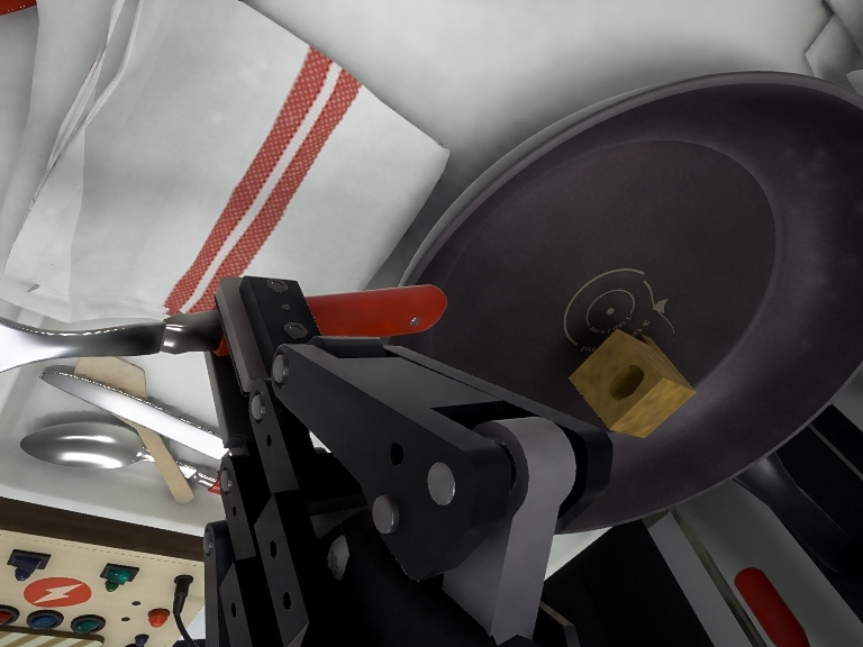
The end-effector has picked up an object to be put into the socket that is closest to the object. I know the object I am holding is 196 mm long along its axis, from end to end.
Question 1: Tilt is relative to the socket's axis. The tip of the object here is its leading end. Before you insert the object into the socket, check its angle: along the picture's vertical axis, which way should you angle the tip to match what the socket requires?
Down

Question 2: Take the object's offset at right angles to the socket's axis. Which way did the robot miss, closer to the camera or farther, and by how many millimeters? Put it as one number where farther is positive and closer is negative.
+1.1 mm

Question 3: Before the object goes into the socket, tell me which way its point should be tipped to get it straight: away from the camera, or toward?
Toward

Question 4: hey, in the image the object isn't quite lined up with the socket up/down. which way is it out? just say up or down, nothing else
up

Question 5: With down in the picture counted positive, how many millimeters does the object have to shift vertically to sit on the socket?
1.9 mm
